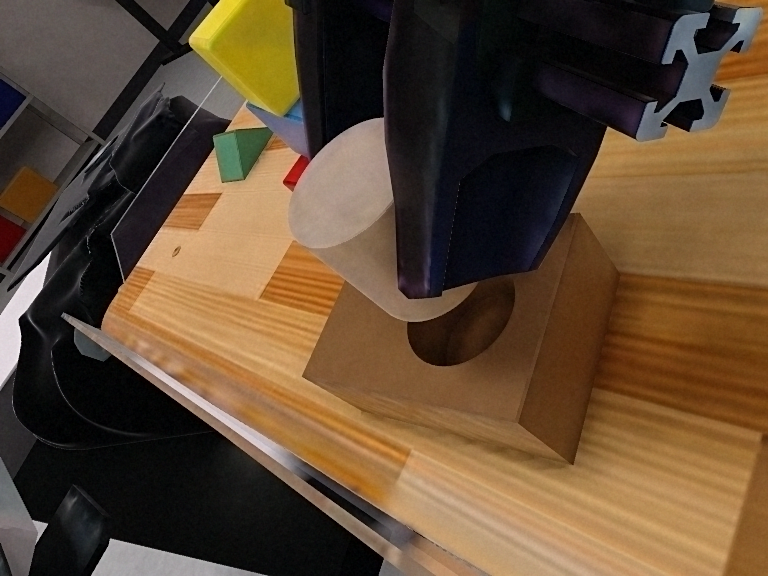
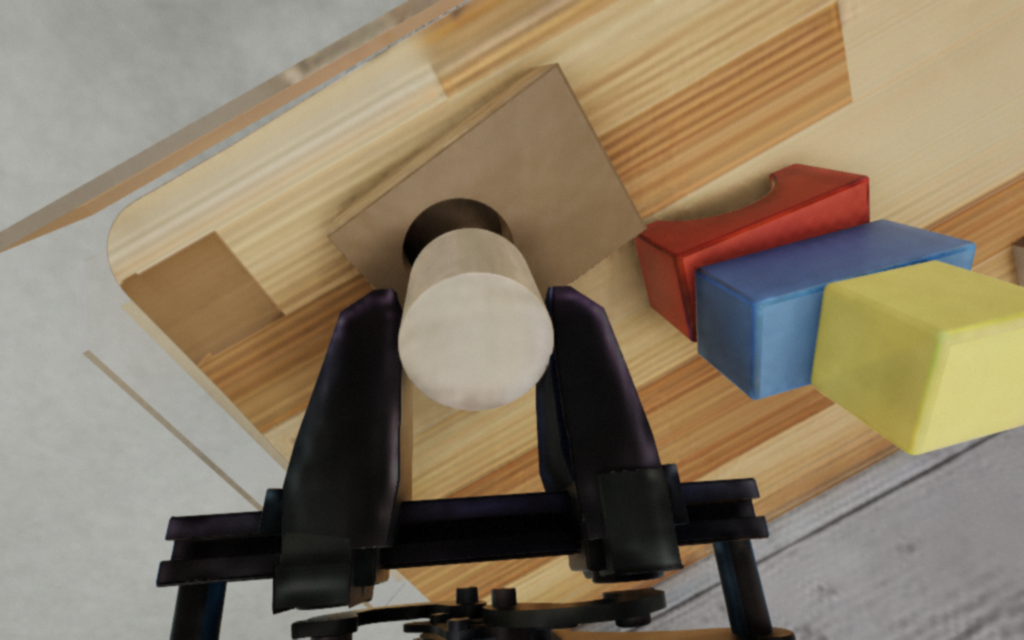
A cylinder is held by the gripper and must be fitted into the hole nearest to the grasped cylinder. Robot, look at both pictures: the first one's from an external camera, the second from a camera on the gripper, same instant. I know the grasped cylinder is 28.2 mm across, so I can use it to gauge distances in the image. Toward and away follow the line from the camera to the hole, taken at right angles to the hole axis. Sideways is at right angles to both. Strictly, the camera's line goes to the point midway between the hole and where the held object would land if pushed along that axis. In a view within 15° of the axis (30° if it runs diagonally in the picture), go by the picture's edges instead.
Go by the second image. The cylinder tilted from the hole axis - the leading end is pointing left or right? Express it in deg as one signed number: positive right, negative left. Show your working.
Leading end at (470,286)
20 mm back along its center line: (474,323)
If it were straight, that would be at (484,321)
The difference has a component of 9.5 px left
At about 5.07 px/mm, that's 9.5 / 5.07 = 1.9 mm
Its back end leans asin(1.9 / 20) = 5° that way, so its leading end points right
So: 5
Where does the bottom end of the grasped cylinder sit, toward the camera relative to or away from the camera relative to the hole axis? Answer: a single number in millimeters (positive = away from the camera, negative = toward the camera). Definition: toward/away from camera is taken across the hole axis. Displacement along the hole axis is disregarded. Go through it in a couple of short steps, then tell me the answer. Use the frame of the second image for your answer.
The second image: leading end at (470,286), hole at (459,255)
The first image: leading end at (430,263), hole at (457,308)
Let g be the gap along the axis, d the offset away from the second image's camera, and s the offset to the right in the second image
s ≈ -0.4 mm
In the second image it looks 7.7 mm out along the axis: 0.3 g + 0.95 d = 7.7
In the first image it looks 10.9 mm out along the axis: 0.7 g + 0.19 d + 0.69 s = 10.9
Solving: g = 15.1 mm, d = 3.4 mm
So: 3.4
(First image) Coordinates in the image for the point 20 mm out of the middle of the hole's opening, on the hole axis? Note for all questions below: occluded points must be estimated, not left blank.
(407,263)
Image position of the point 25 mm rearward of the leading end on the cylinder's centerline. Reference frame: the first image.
(362,195)
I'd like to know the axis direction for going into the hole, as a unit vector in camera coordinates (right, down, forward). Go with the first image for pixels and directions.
[0.61, 0.50, 0.62]
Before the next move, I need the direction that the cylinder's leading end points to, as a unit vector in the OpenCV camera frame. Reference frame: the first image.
[0.56, 0.46, 0.69]
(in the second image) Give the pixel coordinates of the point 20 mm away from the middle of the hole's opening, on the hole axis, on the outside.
(470,280)
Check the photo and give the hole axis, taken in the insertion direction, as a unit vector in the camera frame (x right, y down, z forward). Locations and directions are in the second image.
[-0.21, -0.40, 0.89]
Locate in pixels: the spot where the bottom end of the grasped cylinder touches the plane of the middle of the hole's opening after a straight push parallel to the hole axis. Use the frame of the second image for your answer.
(463,267)
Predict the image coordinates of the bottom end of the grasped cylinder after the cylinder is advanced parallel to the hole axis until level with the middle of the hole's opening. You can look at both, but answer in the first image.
(466,297)
